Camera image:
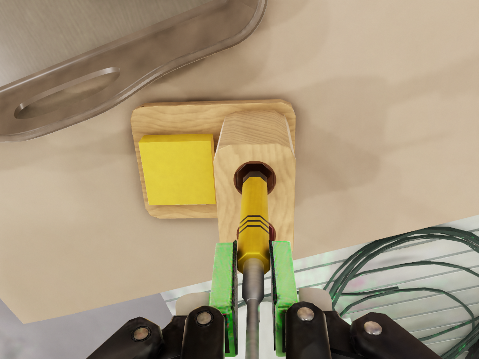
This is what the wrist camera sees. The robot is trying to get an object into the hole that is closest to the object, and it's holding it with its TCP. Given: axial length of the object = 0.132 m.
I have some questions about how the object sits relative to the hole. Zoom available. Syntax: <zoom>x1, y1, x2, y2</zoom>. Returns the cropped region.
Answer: <zoom>200, 140, 300, 240</zoom>
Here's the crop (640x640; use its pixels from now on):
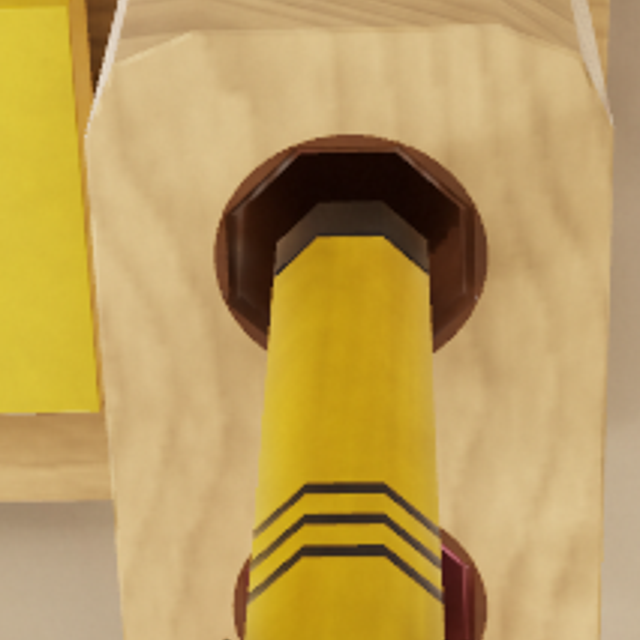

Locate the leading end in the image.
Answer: [352, 264]

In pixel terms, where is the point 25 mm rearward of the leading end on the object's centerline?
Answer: [350, 404]

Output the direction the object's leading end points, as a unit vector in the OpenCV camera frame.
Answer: [0.04, -0.44, 0.90]

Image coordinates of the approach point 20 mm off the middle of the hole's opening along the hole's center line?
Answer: [348, 369]

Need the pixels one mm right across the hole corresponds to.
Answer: 11.3

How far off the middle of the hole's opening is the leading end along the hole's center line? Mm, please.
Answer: 4.0 mm

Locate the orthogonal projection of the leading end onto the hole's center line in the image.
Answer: [350, 279]

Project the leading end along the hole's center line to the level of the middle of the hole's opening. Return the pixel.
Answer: [353, 243]

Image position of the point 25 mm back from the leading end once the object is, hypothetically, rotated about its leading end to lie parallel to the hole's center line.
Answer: [350, 409]

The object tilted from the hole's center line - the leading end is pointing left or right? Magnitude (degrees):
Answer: Right, 0.1°

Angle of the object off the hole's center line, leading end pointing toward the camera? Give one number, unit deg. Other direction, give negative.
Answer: -1.0

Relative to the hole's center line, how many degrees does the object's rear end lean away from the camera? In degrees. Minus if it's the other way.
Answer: -1.0

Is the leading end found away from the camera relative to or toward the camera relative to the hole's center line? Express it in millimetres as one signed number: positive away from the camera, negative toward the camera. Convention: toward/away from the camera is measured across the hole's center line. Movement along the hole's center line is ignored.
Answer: -1.5

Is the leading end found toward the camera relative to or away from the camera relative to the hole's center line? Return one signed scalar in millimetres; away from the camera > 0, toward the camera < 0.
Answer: -1.5

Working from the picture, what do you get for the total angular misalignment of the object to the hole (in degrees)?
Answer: 1.0°

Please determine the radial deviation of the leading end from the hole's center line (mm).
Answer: 1.5 mm
